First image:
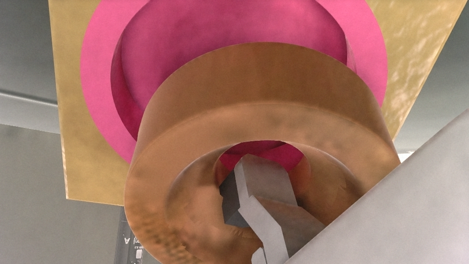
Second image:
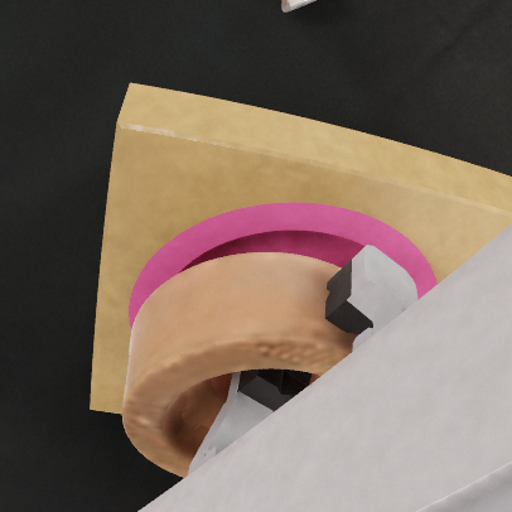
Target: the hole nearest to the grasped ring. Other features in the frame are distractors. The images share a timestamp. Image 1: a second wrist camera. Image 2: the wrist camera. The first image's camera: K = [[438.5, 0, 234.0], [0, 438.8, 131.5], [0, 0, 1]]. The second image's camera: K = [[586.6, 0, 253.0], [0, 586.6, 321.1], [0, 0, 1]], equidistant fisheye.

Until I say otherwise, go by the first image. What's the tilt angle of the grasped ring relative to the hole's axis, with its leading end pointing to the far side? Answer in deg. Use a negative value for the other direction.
-1.0
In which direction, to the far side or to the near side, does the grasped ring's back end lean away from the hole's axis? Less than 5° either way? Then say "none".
none
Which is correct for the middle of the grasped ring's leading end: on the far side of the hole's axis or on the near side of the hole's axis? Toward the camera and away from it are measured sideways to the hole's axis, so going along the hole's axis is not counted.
far side
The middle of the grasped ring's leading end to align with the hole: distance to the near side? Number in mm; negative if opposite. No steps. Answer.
+9.7
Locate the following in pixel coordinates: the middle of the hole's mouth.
(233, 96)
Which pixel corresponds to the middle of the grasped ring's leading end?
(260, 147)
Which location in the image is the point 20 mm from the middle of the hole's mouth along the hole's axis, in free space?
(232, 131)
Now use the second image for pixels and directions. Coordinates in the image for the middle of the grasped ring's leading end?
(261, 346)
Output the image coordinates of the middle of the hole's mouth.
(285, 326)
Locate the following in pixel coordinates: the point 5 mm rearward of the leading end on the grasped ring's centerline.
(262, 359)
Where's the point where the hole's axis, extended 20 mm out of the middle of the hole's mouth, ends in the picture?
(288, 374)
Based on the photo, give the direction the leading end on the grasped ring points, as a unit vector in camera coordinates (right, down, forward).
[-0.02, -0.75, 0.66]
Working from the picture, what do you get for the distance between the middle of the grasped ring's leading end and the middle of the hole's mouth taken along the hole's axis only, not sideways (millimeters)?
16.7
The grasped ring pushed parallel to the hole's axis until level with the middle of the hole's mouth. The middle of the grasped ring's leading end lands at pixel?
(260, 306)
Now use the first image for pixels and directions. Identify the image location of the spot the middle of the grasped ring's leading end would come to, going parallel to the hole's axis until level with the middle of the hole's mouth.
(259, 117)
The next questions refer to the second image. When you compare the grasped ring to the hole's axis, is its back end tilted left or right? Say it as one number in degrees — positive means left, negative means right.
-0.2
